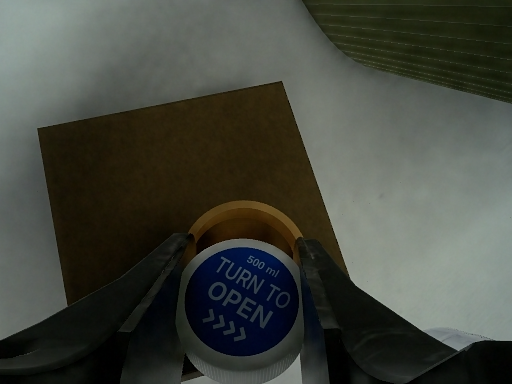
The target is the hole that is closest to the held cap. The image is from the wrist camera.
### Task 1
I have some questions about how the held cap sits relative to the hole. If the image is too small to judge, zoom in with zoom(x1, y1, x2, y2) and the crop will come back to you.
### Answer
zoom(110, 124, 370, 384)
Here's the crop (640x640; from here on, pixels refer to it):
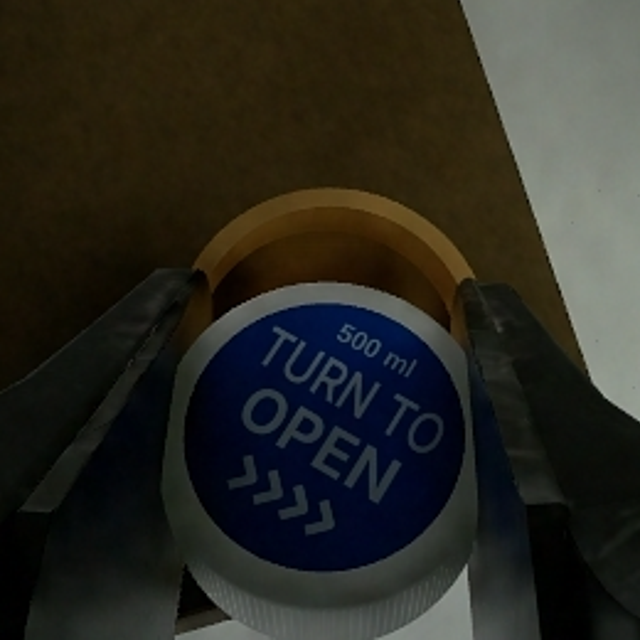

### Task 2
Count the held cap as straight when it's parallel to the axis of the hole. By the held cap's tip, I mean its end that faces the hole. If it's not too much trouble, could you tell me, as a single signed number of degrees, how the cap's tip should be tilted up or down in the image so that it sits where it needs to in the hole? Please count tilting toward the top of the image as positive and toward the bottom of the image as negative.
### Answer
+9°

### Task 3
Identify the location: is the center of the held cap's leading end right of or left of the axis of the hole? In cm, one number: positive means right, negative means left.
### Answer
-0.2

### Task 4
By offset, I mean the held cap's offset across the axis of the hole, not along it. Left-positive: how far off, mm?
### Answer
2 mm
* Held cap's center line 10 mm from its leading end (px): (325, 449)
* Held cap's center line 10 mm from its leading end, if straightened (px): (335, 467)
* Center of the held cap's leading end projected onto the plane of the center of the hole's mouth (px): (313, 511)

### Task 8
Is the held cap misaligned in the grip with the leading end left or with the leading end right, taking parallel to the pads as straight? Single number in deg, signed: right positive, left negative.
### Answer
-1
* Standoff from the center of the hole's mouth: 1.9 cm

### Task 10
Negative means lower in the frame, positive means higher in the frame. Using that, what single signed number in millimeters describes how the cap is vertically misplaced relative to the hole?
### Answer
-20 mm

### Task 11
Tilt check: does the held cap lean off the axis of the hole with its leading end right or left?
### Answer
Right

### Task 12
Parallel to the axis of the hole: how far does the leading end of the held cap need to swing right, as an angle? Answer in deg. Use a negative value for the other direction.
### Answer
-5
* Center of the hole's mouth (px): (334, 337)
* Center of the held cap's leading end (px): (327, 484)
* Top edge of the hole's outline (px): (335, 206)
